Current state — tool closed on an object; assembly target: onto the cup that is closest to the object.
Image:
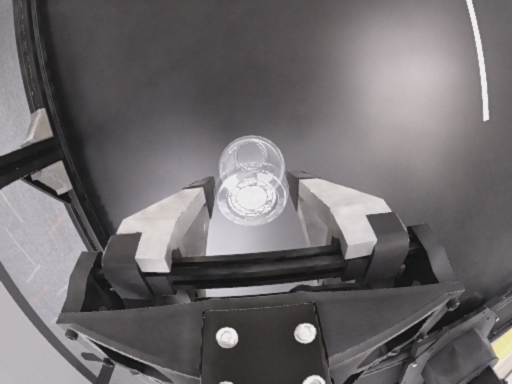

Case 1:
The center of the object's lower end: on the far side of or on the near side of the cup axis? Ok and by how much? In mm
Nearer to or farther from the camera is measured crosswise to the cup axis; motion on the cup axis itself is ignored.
13 mm to the far side
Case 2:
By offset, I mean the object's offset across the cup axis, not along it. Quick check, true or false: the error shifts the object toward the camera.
False
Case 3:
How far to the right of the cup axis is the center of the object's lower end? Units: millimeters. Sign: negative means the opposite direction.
-1
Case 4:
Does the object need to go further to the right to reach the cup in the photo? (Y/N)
Y
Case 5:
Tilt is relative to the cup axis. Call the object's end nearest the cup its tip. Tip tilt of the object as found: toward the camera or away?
As found, the tip is tilted 14° toward the camera.
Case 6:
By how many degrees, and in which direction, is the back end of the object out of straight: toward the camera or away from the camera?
14°, away from the camera
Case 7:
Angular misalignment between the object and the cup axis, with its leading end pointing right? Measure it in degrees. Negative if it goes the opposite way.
-1
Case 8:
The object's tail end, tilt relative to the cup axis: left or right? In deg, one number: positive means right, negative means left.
+1
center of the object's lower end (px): [251, 193]
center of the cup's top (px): [251, 168]
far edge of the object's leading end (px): [253, 221]
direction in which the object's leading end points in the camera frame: [-0.06, -0.58, 0.81]
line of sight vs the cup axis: 17 degrees
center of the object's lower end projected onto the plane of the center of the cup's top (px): [251, 186]
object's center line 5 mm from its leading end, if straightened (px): [251, 196]
